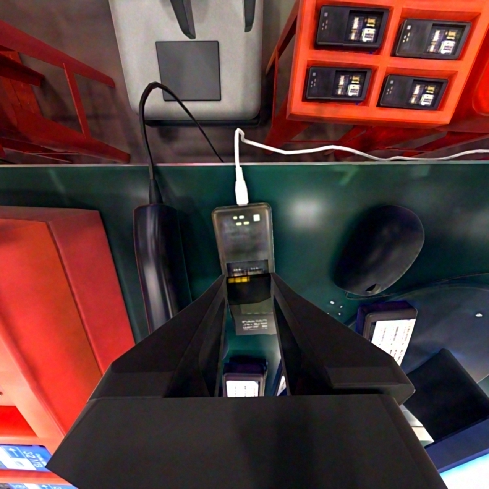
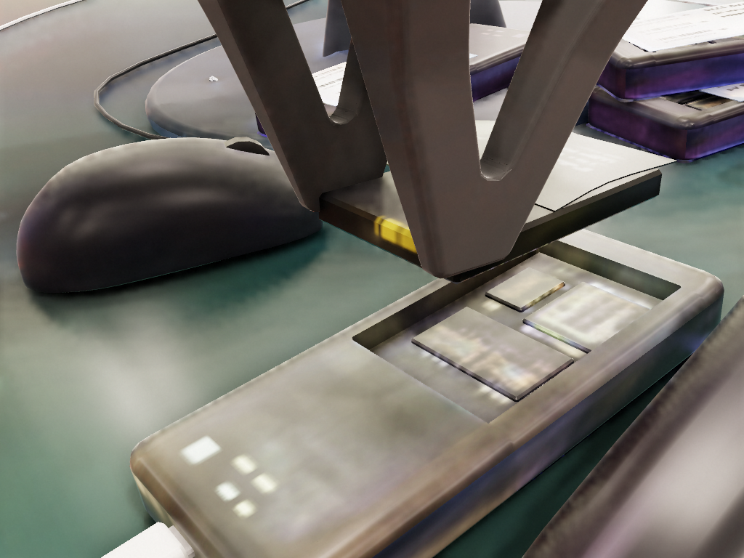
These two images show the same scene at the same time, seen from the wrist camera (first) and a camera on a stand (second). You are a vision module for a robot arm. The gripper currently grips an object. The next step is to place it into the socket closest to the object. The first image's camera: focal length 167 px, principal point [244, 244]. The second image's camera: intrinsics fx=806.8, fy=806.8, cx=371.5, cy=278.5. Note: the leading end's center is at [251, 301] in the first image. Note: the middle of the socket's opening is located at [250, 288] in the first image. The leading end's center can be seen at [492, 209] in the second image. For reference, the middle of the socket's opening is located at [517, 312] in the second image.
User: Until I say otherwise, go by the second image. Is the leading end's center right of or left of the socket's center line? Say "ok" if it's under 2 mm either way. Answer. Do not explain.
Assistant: Left

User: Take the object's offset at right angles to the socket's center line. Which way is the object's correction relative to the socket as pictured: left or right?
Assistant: Right

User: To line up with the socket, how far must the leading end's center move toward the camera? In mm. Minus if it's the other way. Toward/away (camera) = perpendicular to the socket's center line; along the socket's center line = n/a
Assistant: -2.8

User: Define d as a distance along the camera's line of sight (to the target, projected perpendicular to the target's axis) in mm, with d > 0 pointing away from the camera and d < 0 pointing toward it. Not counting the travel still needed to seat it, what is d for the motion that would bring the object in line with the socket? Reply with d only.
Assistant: 2.8

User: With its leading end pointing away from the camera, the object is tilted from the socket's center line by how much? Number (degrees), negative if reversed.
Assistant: -4

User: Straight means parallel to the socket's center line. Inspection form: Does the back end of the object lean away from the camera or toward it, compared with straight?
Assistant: The back end leans 4° away from the camera.
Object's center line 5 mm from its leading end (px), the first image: [251, 306]
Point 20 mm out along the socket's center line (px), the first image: [250, 303]
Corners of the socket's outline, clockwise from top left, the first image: [225, 263], [268, 258], [271, 310], [234, 313]
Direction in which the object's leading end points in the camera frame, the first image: [0.01, -0.46, 0.89]
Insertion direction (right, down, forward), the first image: [0.01, -0.37, 0.93]
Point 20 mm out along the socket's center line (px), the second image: [515, 220]
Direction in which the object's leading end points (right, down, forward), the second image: [0.02, 0.89, 0.45]
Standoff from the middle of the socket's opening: 23.9 mm
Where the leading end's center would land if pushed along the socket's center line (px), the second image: [496, 320]
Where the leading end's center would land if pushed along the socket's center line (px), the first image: [250, 283]
